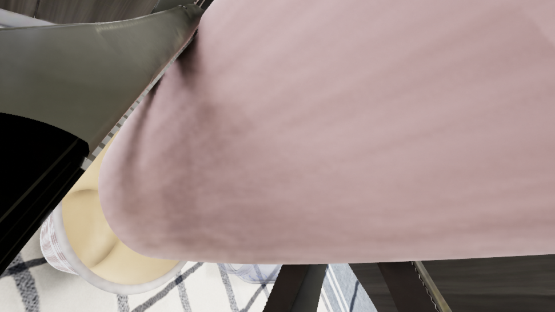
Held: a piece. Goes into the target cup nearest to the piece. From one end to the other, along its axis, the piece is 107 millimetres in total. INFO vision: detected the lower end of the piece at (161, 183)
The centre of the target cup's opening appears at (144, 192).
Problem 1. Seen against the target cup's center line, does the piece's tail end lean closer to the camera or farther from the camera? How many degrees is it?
0°

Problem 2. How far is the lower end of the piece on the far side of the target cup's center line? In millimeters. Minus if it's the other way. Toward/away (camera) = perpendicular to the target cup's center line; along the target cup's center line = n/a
5.1
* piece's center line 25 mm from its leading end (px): (194, 164)
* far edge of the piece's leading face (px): (199, 161)
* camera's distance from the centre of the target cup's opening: 11.6 cm
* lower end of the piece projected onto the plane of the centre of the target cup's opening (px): (153, 188)
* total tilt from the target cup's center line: 0°
